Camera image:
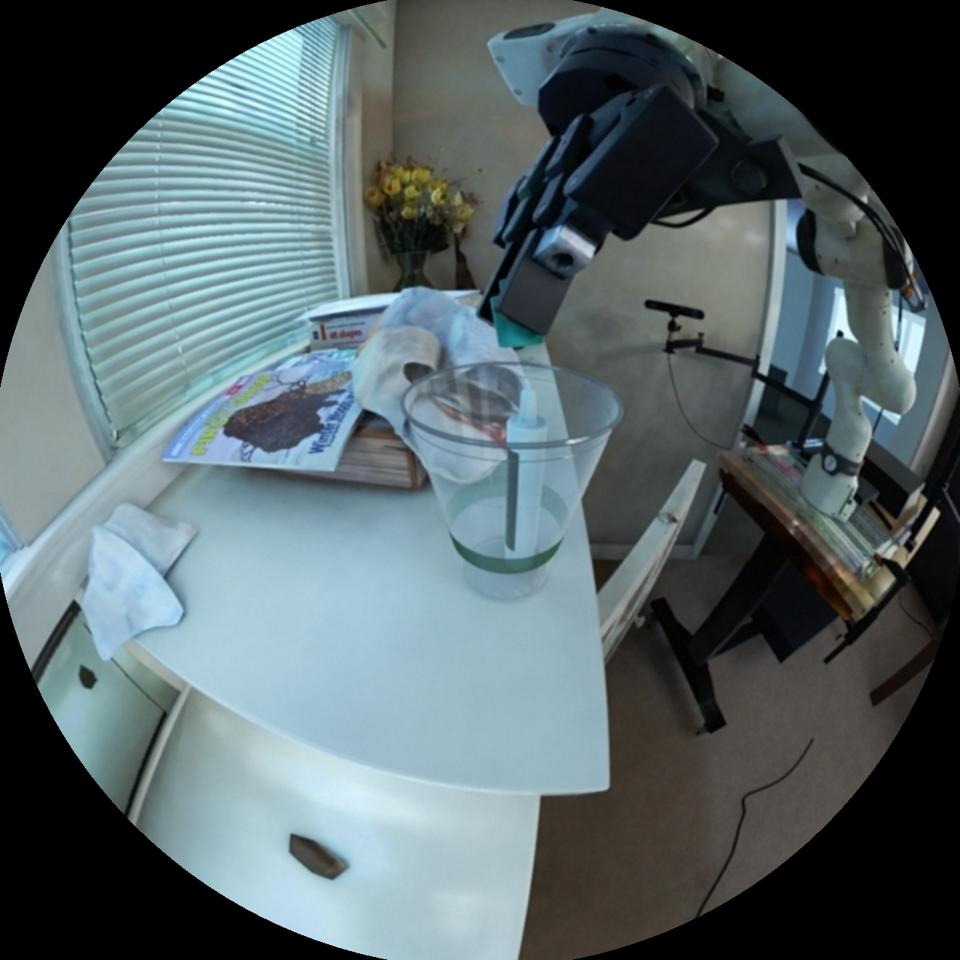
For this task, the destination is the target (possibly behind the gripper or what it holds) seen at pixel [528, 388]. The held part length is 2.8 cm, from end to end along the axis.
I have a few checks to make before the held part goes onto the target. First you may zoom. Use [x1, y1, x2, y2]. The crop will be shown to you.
[480, 320, 580, 420]
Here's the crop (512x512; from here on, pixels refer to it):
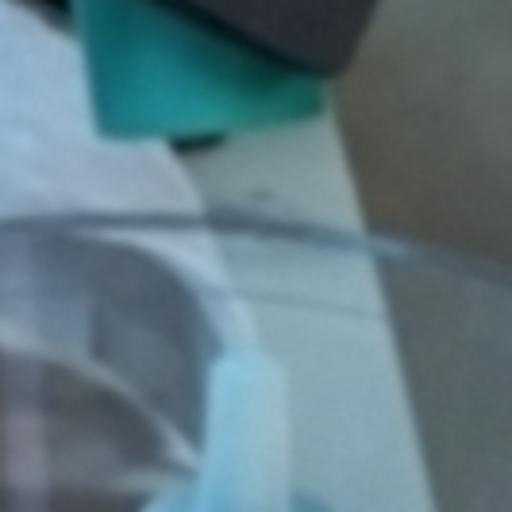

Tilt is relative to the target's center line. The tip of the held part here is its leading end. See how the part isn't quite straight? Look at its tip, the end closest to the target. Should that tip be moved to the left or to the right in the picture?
Left

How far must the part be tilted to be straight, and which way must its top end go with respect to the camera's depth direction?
10 degrees, top end toward the camera

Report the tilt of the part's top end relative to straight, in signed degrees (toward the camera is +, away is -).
-10°

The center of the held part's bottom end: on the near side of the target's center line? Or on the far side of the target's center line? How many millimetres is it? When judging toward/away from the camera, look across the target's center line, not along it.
near side, 0.6 mm

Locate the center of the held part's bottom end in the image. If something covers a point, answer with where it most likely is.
(212, 129)

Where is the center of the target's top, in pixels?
(250, 352)

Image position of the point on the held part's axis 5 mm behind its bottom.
(205, 68)

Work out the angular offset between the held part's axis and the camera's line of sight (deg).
87°

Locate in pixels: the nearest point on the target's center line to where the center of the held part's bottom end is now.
(259, 130)

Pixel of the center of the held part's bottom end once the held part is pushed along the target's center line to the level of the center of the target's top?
(205, 352)
